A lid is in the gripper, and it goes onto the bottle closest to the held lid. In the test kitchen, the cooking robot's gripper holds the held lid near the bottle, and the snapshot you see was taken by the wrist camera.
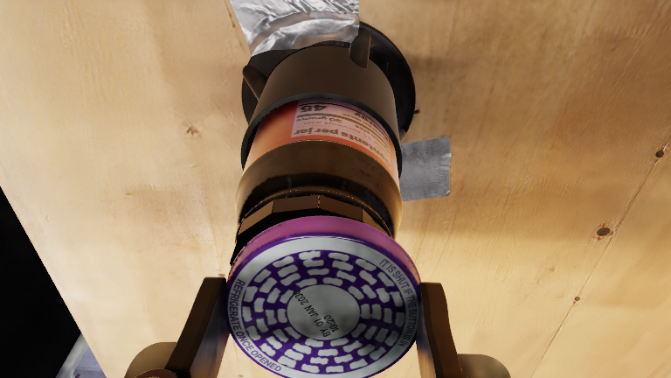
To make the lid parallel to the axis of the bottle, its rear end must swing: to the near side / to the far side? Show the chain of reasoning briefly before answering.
If it were straight, the lid would be seen about 52° from end-on
It's seen about 41° from end-on
Its rear end leans 52 - 41 = 11° to the near side, so its leading end points to the far side
Answer: far side
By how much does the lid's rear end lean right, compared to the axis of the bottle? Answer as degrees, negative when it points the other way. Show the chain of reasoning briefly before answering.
Leading end at [324, 298]
10 mm back along its center line: [323, 319]
If it were straight, that would be at [323, 323]
The difference has a component of 0.3 px left
At about 3.05 px/mm, that's 0.3 / 3.05 = 0.1 mm
Its rear end leans asin(0.1 / 10) = 1° that way, so its leading end points right
Answer: -1
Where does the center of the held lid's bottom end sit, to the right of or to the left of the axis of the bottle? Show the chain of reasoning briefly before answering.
Leading end at [324, 298], bottle at [311, 270]
Gap along the axis ≈ 12.8 mm
Pushed straight on, it lands at [326, 270]
Its miss has a component of 14.1 px right
Scale that way ≈ 2.7 px/mm
Offset = 14.1 / 2.7 = 5.2 mm
Answer: right
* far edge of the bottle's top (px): [308, 320]
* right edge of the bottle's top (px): [393, 276]
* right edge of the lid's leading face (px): [421, 306]
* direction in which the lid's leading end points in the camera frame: [0.02, -0.45, 0.89]
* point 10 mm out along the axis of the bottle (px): [310, 292]
